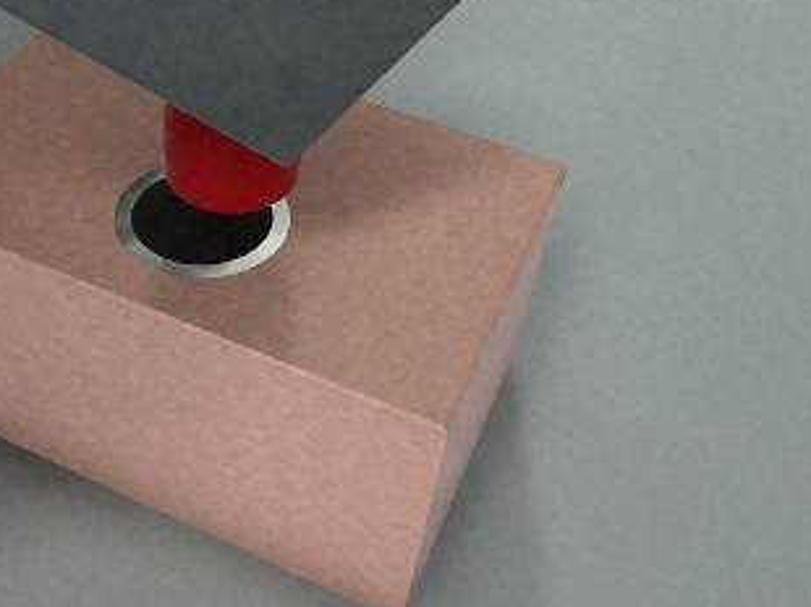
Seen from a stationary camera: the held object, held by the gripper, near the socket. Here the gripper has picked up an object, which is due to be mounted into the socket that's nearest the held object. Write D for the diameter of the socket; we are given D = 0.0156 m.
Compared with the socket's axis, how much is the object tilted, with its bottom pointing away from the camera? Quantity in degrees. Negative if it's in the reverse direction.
1

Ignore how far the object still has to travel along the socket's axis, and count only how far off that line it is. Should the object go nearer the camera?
No

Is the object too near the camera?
Yes
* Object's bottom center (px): (233, 168)
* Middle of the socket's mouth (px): (202, 215)
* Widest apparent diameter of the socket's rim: 143 px
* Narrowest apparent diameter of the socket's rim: 95 px
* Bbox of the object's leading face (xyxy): [164, 125, 301, 214]
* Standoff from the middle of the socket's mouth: 8.0 mm
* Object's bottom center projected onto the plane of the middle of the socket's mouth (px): (232, 225)
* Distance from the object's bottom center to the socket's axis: 3.6 mm
